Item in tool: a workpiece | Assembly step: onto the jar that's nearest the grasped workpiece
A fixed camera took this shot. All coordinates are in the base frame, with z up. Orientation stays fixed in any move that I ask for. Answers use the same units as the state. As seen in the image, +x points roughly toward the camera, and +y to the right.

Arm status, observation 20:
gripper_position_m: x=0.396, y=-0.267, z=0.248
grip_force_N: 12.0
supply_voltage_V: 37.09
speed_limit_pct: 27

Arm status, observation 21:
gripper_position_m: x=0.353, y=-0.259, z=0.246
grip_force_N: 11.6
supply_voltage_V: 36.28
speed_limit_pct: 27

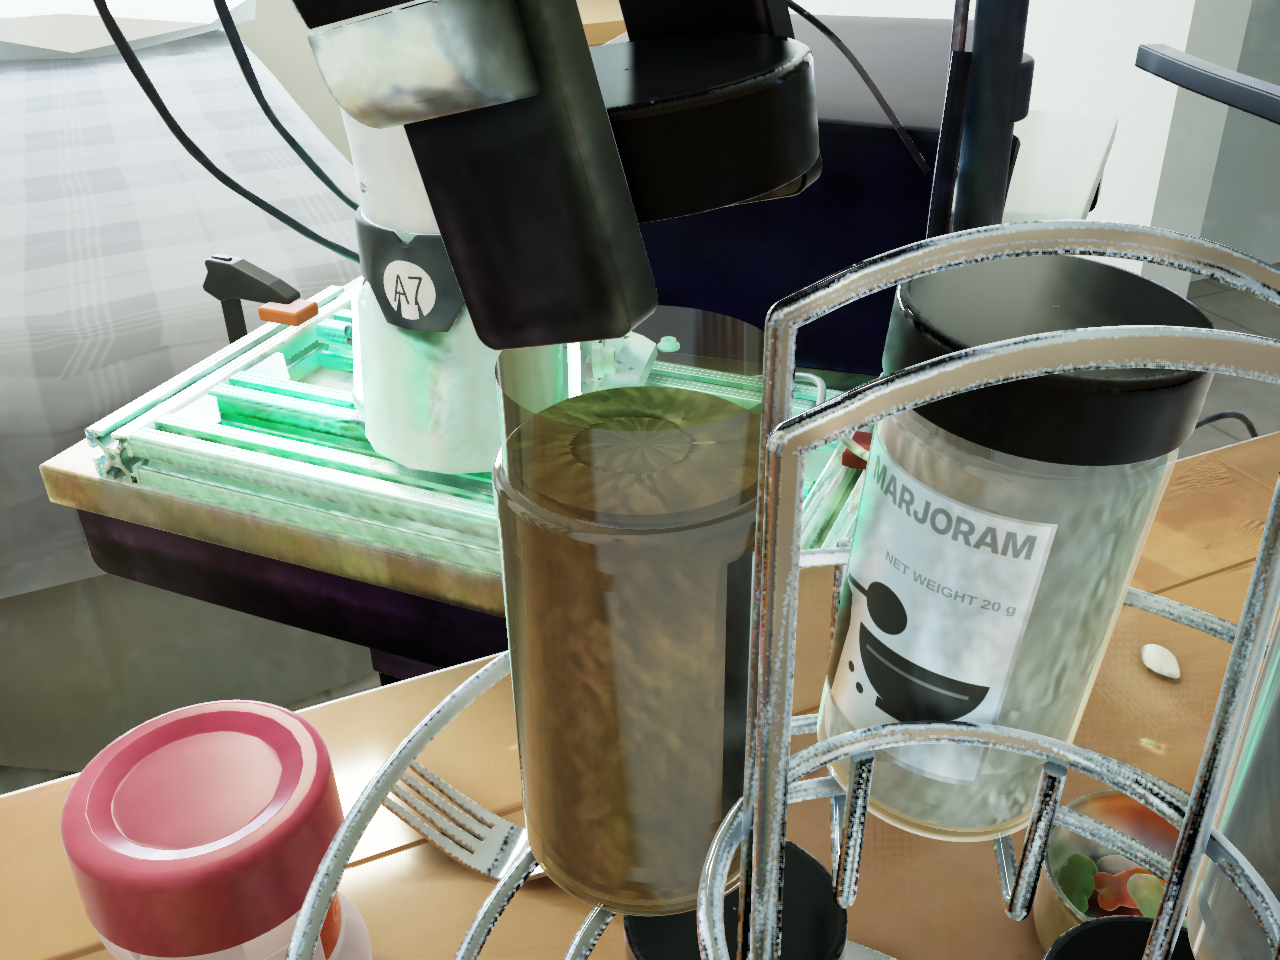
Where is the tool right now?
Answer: x=0.353, y=-0.259, z=0.246
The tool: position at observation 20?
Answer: x=0.396, y=-0.267, z=0.248
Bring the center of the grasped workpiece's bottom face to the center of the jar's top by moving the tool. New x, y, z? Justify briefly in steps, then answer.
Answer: Now at x=0.353, y=-0.259, z=0.246
Move by x=0.000, y=0.000, z=-0.039
x: 0.353 + 0.000 = 0.353
y: -0.259 + 0.000 = -0.259
z: 0.246 - 0.039 = 0.207
Answer: x=0.353, y=-0.259, z=0.207
